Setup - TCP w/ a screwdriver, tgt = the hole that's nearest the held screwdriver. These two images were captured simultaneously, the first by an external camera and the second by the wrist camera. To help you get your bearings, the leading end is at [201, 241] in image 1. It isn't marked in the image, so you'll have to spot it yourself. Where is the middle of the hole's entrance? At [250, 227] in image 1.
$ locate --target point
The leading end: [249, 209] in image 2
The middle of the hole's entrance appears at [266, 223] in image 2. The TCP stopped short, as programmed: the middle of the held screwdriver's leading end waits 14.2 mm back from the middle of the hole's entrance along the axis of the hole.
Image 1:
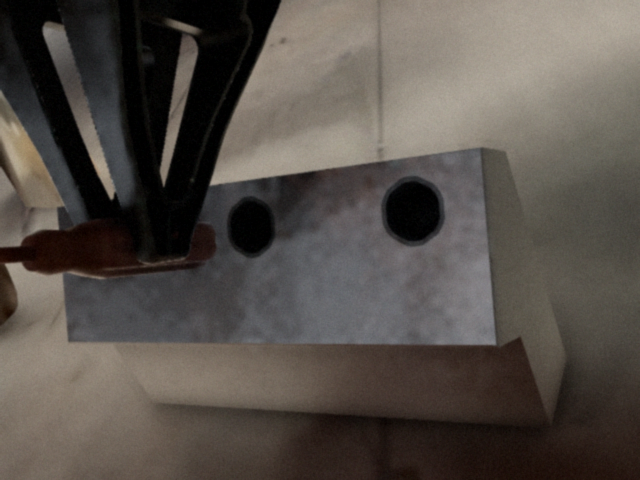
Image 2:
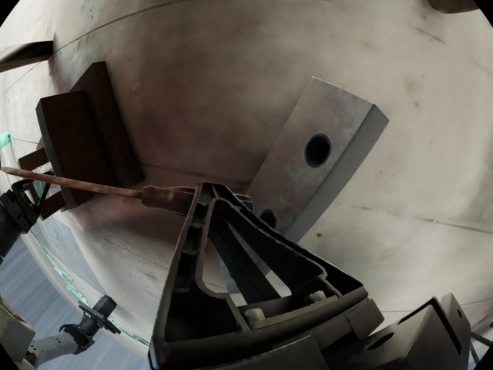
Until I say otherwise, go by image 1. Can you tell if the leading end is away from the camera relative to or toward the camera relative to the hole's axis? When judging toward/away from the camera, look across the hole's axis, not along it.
Away
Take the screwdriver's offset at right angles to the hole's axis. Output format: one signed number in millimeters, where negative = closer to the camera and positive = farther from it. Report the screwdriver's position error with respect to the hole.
6
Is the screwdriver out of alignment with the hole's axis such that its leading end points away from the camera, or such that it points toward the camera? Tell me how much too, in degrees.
Away, 1°
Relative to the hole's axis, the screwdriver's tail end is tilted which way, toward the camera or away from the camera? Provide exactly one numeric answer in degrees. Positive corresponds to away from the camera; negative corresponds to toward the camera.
-1
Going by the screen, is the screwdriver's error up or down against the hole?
The error is down on the screen.
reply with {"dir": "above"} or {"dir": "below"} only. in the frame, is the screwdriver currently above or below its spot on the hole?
{"dir": "below"}
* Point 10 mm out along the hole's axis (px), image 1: [228, 228]
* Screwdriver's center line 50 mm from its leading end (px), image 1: [50, 252]
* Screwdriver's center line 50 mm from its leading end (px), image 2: [153, 197]
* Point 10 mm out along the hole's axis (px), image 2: [252, 222]
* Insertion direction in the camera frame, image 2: [0.85, 0.17, 0.49]
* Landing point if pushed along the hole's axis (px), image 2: [270, 212]
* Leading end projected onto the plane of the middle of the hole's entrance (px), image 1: [234, 239]
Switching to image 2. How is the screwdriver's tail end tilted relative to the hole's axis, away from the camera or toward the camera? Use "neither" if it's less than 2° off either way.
neither
